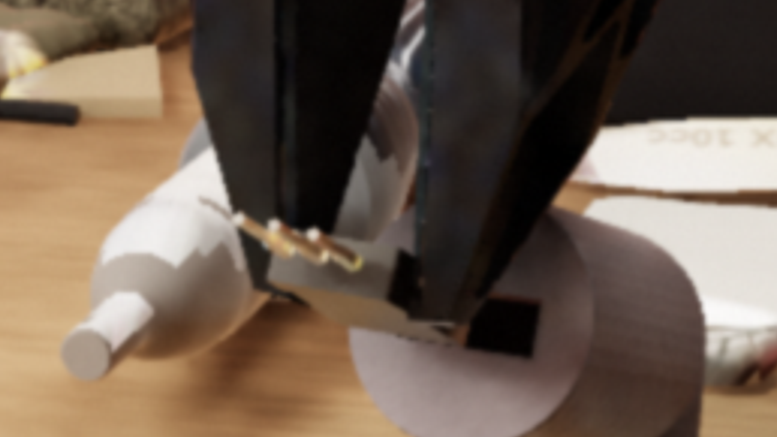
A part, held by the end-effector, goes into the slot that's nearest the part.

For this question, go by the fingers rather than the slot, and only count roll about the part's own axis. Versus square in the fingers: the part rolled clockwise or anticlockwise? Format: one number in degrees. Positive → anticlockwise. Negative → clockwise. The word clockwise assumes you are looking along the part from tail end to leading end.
-0.8

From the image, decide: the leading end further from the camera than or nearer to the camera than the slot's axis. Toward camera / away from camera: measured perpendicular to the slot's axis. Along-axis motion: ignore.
Further

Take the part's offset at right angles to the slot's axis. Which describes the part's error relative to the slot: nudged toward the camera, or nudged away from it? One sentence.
It's nudged away from the camera.

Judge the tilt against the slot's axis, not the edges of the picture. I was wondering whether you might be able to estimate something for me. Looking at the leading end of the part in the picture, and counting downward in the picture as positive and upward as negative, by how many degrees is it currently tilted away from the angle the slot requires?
+8.5°

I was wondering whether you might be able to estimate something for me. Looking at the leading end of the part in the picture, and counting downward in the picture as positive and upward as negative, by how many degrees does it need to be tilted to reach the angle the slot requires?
-8.5°

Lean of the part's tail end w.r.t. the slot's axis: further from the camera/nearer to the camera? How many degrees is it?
Nearer, 0.4°
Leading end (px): (408, 311)
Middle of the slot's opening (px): (468, 318)
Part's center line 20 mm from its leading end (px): (326, 256)
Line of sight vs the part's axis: 22.9°
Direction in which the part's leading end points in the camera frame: [0.41, 0.10, 0.90]
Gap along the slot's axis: 5.1 mm
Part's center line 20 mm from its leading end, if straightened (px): (316, 293)
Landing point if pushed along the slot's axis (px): (429, 315)
